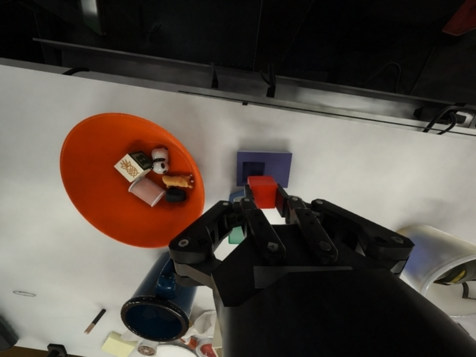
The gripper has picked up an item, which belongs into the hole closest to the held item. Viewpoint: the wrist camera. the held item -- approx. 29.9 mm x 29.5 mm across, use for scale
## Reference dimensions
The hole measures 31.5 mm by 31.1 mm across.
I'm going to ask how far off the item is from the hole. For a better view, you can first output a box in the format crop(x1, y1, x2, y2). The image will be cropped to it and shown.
crop(210, 120, 310, 220)
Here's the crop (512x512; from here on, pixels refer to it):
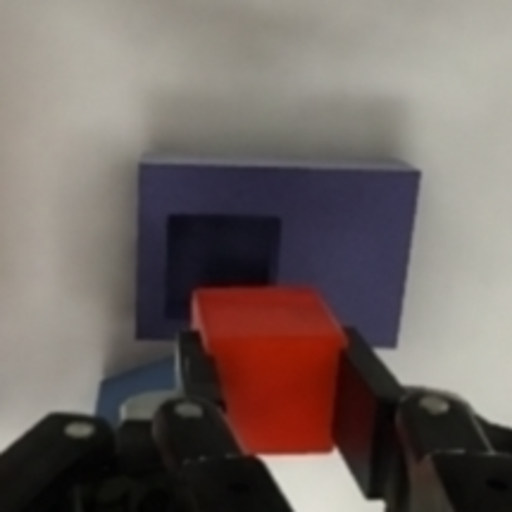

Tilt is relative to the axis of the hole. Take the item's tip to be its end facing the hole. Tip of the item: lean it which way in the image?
Right

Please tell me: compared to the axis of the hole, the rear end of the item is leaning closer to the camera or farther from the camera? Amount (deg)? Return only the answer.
4° farther

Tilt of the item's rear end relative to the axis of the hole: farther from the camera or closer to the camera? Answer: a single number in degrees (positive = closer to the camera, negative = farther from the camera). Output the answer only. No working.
-4

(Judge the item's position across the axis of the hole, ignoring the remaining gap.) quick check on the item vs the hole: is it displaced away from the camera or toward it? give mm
away from the camera, 11.5 mm

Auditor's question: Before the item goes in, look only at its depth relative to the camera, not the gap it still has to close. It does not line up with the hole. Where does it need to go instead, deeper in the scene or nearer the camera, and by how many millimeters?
Nearer the camera, 11.5 mm

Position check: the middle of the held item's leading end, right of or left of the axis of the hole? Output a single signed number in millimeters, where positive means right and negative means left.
3.8

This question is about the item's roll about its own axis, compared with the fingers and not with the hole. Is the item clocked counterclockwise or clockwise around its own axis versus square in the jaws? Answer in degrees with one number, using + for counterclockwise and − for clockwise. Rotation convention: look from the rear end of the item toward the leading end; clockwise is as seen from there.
1

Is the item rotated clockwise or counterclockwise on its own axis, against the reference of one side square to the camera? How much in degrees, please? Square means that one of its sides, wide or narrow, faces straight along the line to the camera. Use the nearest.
21° clockwise
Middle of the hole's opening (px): (221, 269)
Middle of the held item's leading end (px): (250, 340)
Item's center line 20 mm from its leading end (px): (264, 379)
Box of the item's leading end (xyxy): [189, 285, 315, 393]
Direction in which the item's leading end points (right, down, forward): [-0.03, -0.38, 0.92]
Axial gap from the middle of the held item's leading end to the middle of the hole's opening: 27.3 mm
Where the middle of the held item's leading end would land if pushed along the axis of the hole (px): (242, 304)
